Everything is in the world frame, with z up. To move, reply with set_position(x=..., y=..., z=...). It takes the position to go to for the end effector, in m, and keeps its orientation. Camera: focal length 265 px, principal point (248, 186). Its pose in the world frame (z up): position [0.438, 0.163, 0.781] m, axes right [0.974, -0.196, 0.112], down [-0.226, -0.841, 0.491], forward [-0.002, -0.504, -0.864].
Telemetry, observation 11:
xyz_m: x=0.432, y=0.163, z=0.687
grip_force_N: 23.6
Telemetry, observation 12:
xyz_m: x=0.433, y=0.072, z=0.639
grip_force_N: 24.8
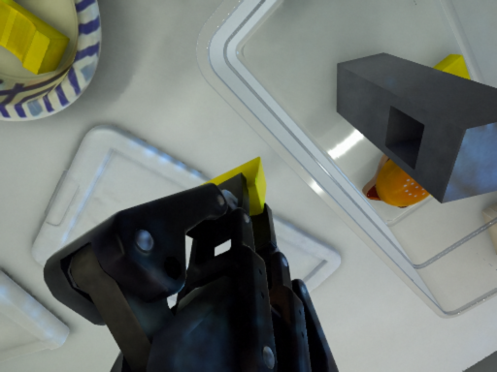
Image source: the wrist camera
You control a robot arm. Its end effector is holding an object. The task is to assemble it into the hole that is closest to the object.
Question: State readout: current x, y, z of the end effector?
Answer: x=0.433, y=0.072, z=0.639
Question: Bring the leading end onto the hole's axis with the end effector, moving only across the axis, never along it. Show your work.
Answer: Now at x=0.433, y=0.072, z=0.639
Move by x=0.000, y=0.010, z=-0.002
x: 0.433 + 0.000 = 0.433
y: 0.072 + 0.010 = 0.082
z: 0.639 - 0.002 = 0.637
Answer: set_position(x=0.433, y=0.082, z=0.637)
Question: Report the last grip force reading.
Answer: 24.8 N
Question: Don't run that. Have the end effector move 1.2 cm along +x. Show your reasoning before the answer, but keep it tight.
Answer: Now at x=0.433, y=0.072, z=0.639
Move by x=0.012, y=0.000, z=0.000
x: 0.433 + 0.012 = 0.445
y: 0.072 + 0.000 = 0.072
z: 0.639 + 0.000 = 0.639
Answer: set_position(x=0.445, y=0.072, z=0.639)
